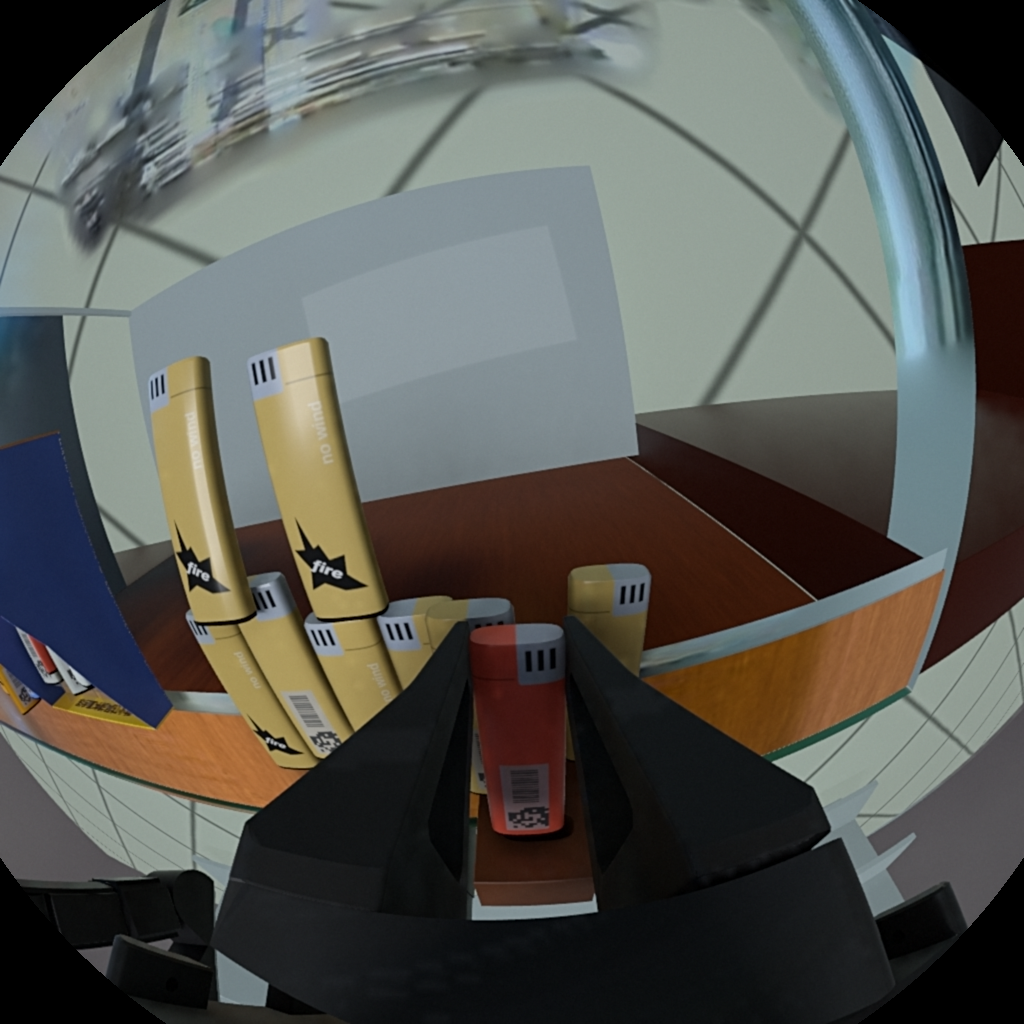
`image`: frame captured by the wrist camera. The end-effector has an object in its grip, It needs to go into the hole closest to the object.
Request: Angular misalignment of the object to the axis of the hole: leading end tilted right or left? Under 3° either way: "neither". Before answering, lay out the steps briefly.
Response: Leading end at [528, 824]
50 mm back along its center line: [521, 725]
If it were straight, that would be at [522, 738]
The difference has a component of 0.7 px left
At about 3.6 px/mm, that's 0.7 / 3.6 = 0.2 mm
Its rear end leans asin(0.2 / 50) = 0° that way
Answer: neither
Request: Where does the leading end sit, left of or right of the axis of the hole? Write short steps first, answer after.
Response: Leading end at [528, 824], hole at [537, 827]
Gap along the axis ≈ 2.8 mm
Pushed straight in, it lands at [528, 828]
Its miss has a component of 9.6 px left
Scale that way ≈ 2.83 px/mm
Offset = 9.6 / 2.83 = 3.4 mm
Answer: Left
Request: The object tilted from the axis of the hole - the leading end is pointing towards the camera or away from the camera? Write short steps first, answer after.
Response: If it were straight, the object would be seen about 30° from end-on
It's seen about 36° from end-on
Its rear end leans 36 - 30 = 6° away from the camera, so its leading end points towards the camera
Answer: Towards
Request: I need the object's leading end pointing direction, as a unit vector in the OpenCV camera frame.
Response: [0.06, 0.98, 0.21]
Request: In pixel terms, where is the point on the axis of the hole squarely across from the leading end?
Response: [537, 823]
